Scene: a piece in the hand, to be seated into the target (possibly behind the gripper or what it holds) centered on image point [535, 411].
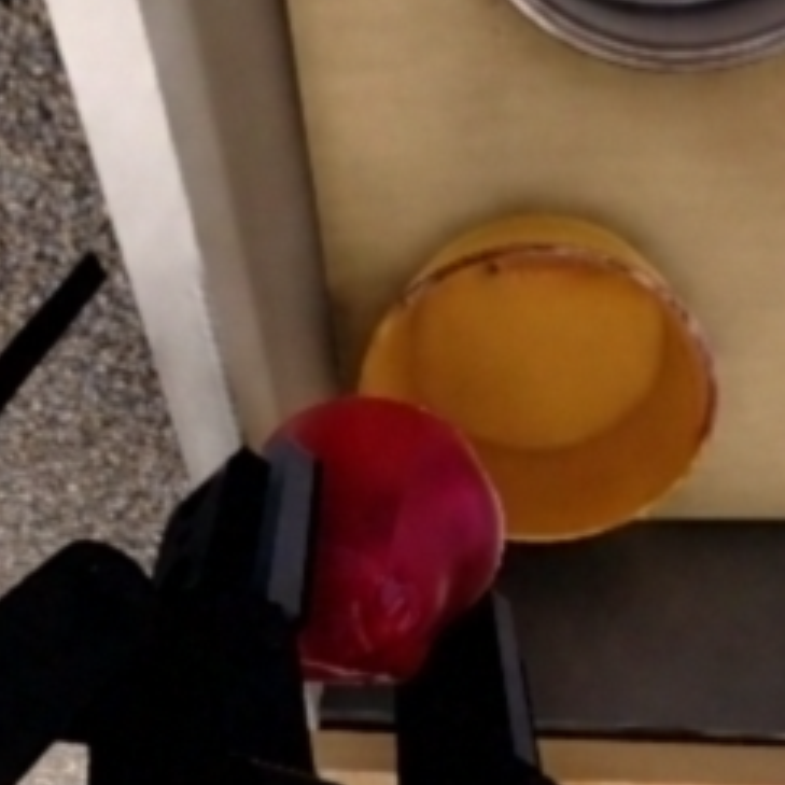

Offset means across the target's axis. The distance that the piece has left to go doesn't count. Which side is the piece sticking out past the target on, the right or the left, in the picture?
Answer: left

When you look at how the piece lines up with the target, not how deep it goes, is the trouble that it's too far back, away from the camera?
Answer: No

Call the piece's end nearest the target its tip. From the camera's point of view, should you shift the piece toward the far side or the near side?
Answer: The far side

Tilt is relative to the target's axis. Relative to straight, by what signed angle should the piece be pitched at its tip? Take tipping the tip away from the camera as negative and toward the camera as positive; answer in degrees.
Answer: +5°

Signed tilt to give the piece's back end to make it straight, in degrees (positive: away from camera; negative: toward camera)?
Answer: +5°
